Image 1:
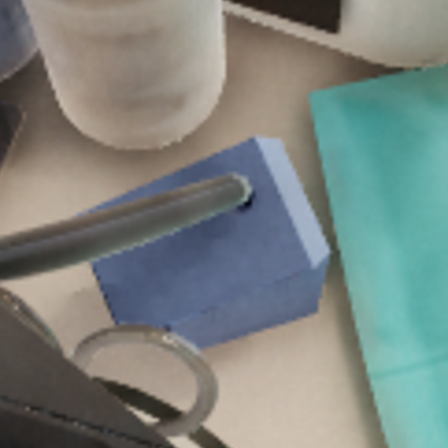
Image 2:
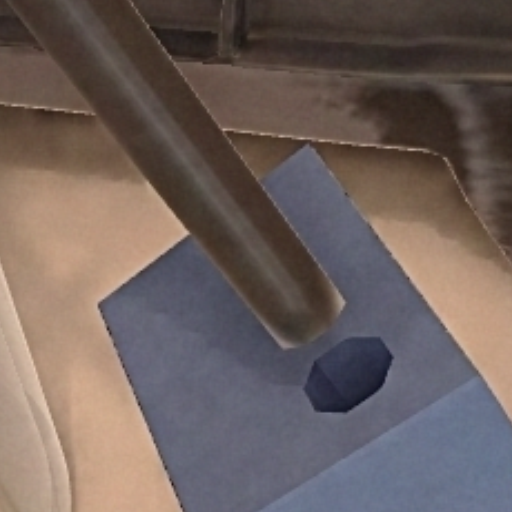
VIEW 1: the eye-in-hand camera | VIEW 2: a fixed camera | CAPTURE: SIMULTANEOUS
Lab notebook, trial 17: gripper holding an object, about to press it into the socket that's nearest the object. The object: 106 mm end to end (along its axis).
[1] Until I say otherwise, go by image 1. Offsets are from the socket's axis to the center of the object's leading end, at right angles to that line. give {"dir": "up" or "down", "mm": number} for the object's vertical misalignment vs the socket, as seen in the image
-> {"dir": "up", "mm": 1.0}
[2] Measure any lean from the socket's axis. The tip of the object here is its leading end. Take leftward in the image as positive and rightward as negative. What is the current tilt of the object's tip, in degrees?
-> -11°
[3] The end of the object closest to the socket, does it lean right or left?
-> It leans right.
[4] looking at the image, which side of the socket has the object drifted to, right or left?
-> right
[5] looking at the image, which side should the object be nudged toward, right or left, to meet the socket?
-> left
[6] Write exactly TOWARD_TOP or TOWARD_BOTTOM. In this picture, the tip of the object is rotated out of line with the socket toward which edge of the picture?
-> TOWARD_TOP
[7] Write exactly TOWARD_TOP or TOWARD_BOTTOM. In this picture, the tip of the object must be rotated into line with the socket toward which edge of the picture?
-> TOWARD_BOTTOM
